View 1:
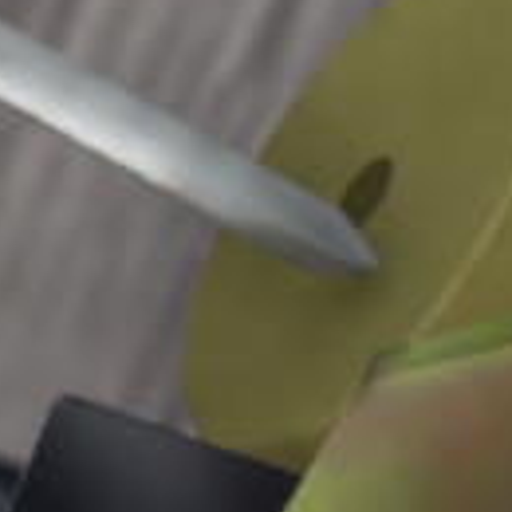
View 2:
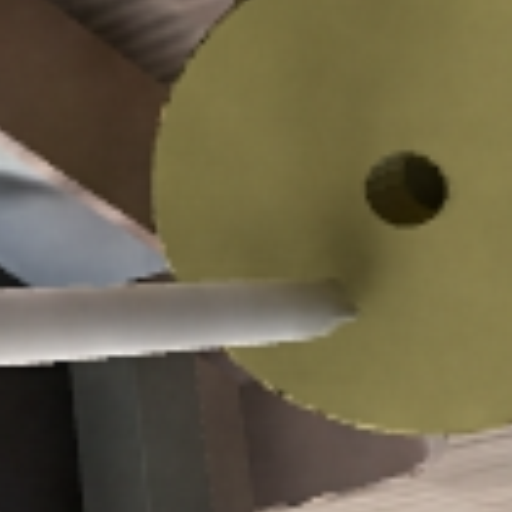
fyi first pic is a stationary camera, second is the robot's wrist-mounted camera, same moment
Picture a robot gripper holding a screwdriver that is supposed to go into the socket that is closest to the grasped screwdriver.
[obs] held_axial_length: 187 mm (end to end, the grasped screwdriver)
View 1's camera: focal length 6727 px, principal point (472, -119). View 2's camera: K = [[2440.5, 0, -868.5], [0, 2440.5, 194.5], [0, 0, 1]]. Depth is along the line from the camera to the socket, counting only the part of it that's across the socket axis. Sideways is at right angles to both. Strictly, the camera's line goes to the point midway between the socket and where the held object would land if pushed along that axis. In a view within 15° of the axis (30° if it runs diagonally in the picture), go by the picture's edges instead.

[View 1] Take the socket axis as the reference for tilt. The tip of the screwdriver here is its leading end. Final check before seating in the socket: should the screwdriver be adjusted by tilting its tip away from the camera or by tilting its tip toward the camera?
It should be adjusted by tilting its tip 7° away from the camera.
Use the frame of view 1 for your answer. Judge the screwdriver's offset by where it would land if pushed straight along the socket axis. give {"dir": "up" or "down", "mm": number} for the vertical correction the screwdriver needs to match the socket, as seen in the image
{"dir": "up", "mm": 3.9}
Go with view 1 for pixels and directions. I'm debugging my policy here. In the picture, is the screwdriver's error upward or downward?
Downward
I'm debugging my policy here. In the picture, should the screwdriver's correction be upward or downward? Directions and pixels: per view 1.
Upward
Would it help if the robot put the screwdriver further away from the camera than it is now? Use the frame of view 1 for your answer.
Yes
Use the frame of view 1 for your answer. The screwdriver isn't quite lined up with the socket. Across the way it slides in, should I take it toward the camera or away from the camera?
away
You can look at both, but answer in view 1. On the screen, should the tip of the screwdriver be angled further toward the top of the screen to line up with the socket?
No
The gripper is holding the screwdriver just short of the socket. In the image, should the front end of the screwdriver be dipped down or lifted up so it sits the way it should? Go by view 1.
down
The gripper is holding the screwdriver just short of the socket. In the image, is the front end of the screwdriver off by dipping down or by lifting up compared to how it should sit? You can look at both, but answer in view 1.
up
